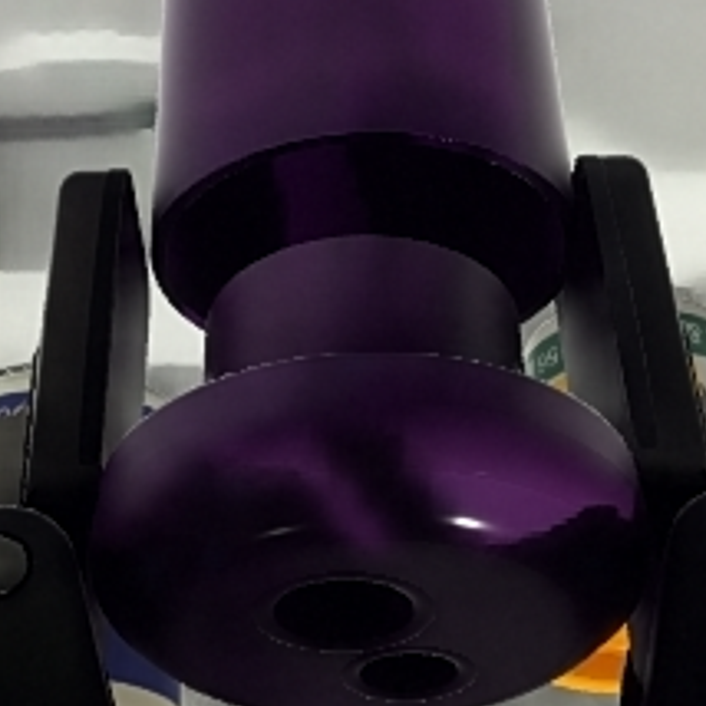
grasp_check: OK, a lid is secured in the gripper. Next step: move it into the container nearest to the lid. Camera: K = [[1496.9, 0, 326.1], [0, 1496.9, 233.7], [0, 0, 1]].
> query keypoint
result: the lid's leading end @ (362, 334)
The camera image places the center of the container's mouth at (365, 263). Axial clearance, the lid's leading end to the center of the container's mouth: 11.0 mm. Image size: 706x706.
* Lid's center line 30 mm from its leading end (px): (372, 640)
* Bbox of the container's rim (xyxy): [168, 145, 563, 358]
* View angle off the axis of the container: 57 degrees
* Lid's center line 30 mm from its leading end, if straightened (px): (375, 654)
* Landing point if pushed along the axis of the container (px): (358, 236)
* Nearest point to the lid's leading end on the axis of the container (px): (369, 360)
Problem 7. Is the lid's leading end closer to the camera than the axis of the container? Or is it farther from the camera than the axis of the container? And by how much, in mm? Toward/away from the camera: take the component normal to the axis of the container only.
Closer, 4.9 mm
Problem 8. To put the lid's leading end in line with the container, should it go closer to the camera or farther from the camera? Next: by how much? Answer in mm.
Farther, 4.9 mm
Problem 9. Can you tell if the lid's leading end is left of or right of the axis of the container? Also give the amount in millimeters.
Left, 0.6 mm
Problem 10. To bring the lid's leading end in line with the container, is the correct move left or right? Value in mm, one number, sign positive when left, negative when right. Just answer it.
-0.6
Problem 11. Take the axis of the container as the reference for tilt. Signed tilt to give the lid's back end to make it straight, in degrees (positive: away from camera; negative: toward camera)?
+6°
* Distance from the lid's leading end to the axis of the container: 5.0 mm
